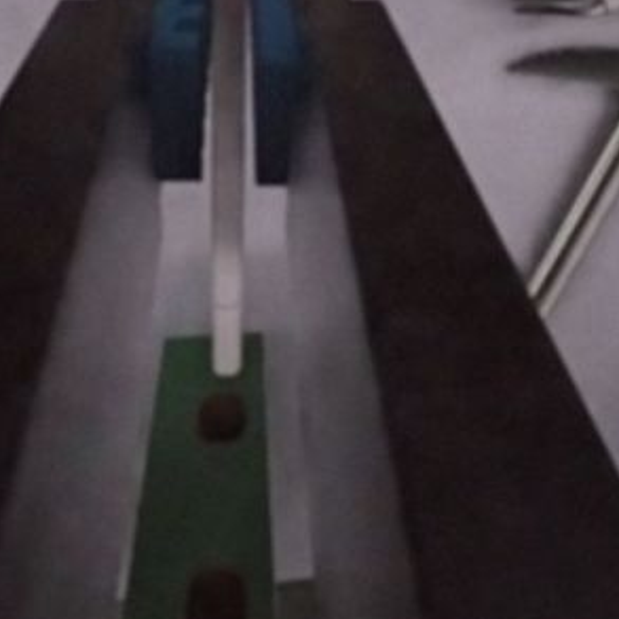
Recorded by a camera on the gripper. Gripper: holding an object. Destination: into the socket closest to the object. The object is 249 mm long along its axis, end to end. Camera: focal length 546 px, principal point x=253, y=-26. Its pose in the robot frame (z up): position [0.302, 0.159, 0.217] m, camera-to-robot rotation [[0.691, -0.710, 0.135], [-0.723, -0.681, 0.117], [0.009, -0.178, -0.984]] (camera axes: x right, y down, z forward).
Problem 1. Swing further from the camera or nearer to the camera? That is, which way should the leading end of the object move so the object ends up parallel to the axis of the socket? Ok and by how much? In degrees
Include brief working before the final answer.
Leading end at x=226, y=362
50 mm back along its center line: x=227, y=220
If it were straight, that would be at x=213, y=189
The difference has a component of 28.5 px nearer to the camera
At about 2.88 px/mm, that's 28.5 / 2.88 = 9.9 mm
Its tail end leans asin(9.9 / 50) = 11° that way, so its leading end points further from the camera
Final answer: 11° nearer
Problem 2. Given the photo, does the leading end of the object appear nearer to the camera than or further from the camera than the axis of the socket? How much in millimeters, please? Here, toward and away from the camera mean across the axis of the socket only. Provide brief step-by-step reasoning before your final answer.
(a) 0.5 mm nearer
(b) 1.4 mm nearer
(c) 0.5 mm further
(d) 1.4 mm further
Leading end at x=226, y=362, socket at x=222, y=417
Gap along the axis ≈ 15.8 mm
Pushed straight in, it lands at x=230, y=410
Its miss has a component of 5.5 px further from the camera
Scale that way ≈ 3.91 px/mm
Offset = 5.5 / 3.91 = 1.4 mm
Final answer: d
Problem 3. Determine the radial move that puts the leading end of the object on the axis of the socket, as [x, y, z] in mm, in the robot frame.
[-2.0, 1.0, 1.5]
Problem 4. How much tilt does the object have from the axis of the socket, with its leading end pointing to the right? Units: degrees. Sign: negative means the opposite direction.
-3
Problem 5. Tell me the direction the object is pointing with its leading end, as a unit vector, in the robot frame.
[-0.60, -0.55, -0.58]
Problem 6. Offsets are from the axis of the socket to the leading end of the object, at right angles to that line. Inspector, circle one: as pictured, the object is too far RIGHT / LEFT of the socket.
Right
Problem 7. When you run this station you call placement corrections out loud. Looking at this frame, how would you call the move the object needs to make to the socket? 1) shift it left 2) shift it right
1
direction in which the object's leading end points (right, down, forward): [-0.02, 0.91, 0.42]
